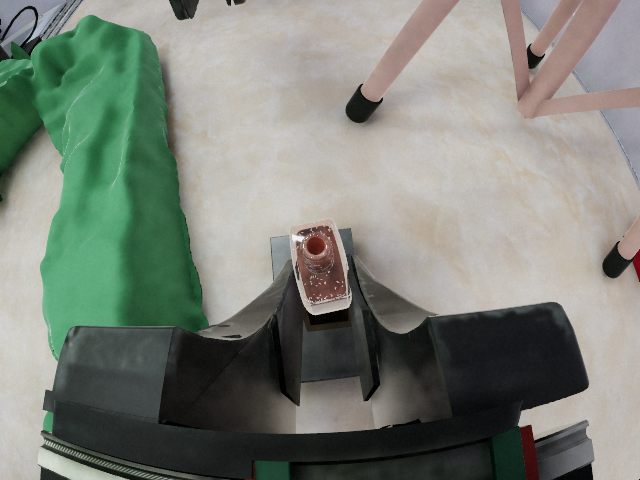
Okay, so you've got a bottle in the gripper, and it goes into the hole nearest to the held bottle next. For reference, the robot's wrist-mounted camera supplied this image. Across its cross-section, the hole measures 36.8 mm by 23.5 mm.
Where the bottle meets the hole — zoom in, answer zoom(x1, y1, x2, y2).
zoom(270, 220, 410, 360)
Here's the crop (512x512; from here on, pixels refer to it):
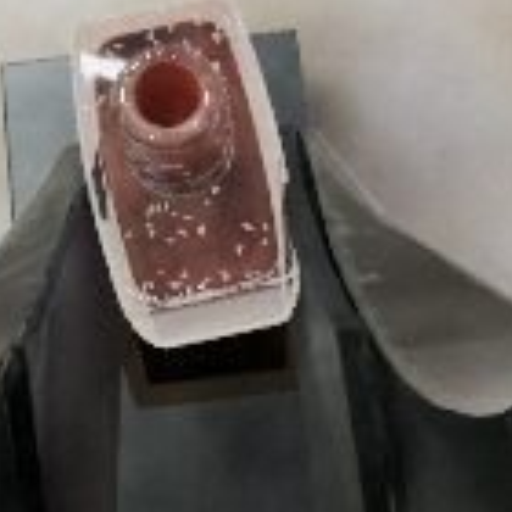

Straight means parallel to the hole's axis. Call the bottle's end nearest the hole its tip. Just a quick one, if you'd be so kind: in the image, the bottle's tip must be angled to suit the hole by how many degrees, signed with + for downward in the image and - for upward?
-3°

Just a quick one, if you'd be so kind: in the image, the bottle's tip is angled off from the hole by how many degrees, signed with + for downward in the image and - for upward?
+3°

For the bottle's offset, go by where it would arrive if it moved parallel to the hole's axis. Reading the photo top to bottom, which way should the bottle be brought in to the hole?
Toward the bottom

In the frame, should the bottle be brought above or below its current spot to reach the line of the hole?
Below

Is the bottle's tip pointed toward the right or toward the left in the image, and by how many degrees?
Toward the right, 3°

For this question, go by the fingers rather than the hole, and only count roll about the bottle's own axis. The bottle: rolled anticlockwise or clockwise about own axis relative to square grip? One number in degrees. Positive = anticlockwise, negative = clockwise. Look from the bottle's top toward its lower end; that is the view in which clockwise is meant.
+8

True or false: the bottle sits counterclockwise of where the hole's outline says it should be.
True.
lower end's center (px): (198, 219)
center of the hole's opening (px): (203, 245)
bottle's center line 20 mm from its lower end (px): (186, 172)
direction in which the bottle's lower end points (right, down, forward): [0.08, 0.39, 0.92]
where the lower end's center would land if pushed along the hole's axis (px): (199, 232)
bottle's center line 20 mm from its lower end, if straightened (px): (196, 181)
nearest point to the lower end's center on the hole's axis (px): (202, 233)
